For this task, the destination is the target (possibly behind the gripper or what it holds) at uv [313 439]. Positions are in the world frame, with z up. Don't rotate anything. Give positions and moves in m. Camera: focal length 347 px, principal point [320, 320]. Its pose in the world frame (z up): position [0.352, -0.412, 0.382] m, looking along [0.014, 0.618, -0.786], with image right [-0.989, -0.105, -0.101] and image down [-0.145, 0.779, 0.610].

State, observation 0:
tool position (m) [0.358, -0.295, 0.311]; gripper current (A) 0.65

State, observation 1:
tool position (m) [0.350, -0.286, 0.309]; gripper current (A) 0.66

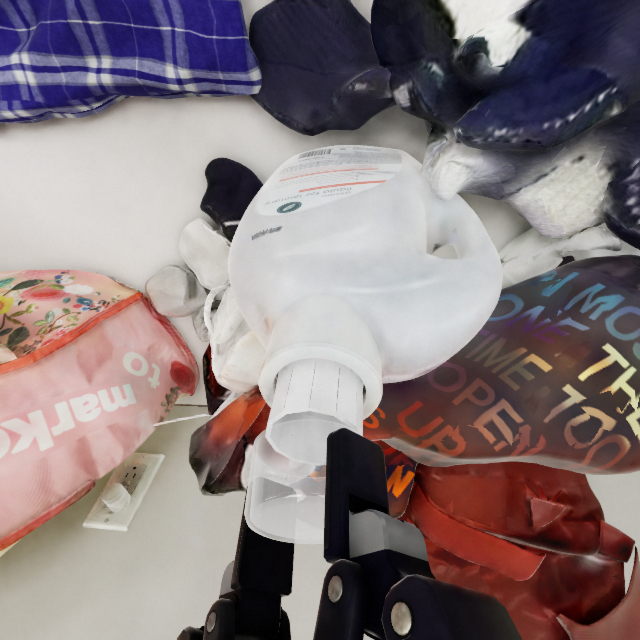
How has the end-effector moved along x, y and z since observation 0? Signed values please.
[-0.008, 0.009, -0.002]
